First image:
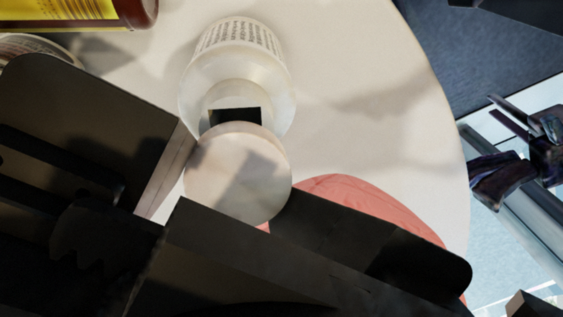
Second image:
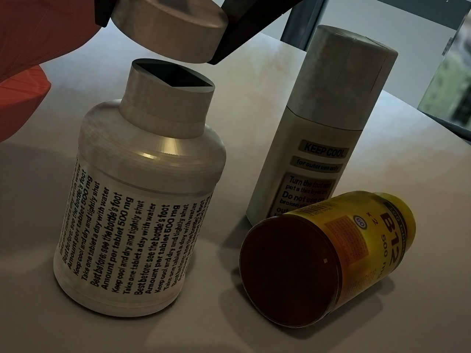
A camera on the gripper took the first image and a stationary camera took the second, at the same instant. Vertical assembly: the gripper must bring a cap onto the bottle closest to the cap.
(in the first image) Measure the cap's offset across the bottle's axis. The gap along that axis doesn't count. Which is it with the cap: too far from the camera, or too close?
Too far from the camera, 10 mm.
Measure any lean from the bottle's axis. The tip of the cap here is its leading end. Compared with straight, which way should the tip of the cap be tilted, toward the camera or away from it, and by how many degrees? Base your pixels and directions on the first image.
Toward the camera, 11°
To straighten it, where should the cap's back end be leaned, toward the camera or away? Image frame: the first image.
It should be leaned away from the camera.
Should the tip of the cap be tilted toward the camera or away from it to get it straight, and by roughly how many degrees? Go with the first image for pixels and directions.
Toward the camera, 11°
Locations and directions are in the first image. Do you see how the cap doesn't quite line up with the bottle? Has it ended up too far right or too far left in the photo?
It's ended up too far right.
